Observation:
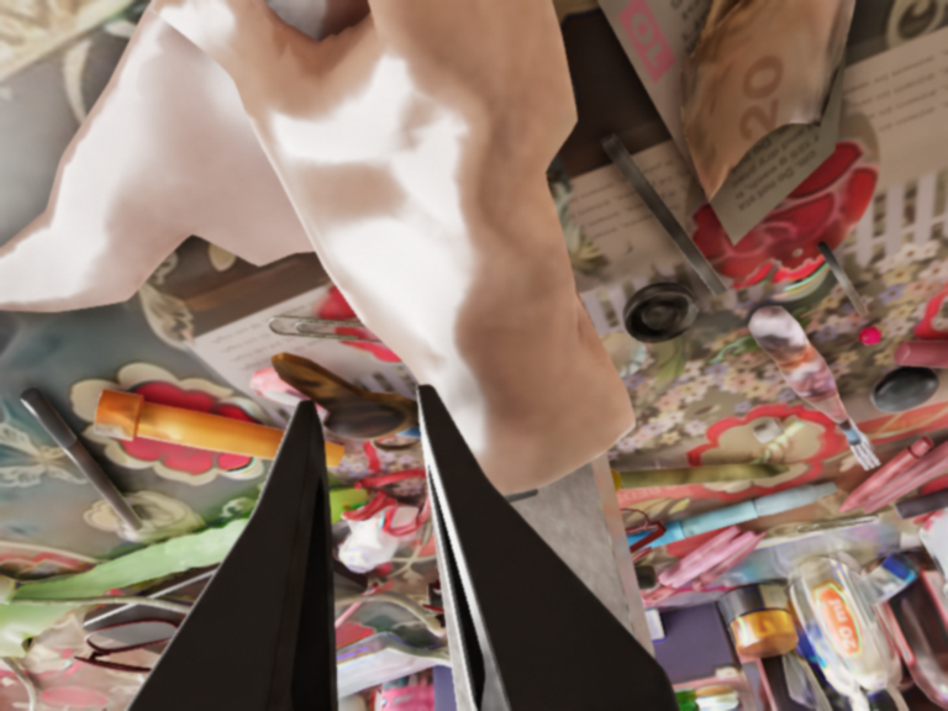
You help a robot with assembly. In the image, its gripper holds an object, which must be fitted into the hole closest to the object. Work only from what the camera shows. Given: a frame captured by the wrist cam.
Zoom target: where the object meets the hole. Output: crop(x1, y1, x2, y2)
crop(190, 170, 550, 530)
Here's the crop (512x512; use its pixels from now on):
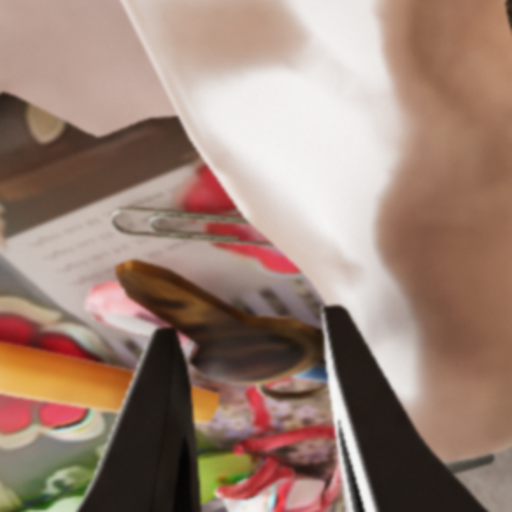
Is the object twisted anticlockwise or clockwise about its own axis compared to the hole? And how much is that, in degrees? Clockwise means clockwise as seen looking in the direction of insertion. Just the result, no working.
Anticlockwise, 1°
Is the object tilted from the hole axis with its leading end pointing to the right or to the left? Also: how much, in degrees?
Right, 1°
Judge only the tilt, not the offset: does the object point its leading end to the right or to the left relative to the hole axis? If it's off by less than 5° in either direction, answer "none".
none
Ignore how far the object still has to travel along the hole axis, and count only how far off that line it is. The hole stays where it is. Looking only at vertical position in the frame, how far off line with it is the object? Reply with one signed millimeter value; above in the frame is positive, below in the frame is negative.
+2.3 mm
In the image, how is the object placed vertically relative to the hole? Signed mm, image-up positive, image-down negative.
+2.3 mm
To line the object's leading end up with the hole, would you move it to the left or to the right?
Right
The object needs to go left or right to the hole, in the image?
Right
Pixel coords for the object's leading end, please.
[323, 392]
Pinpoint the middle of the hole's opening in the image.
[447, 468]
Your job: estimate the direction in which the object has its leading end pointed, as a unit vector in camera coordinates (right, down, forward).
[0.37, 0.39, 0.85]
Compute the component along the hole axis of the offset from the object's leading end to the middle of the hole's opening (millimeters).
54.9 mm
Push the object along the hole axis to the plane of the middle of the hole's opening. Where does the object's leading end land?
[428, 459]
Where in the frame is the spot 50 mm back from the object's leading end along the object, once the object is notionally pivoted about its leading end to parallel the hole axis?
[153, 283]
